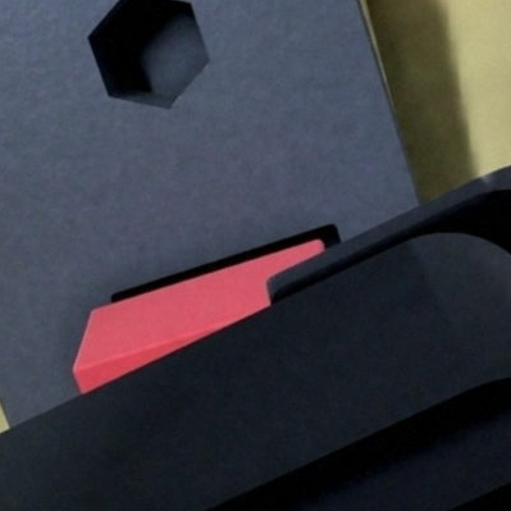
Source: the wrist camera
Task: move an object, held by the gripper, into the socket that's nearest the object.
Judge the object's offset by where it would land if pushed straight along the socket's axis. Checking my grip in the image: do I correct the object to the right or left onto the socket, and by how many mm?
Right, 2 mm
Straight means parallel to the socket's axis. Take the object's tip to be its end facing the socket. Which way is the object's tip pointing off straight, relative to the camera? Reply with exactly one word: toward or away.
toward
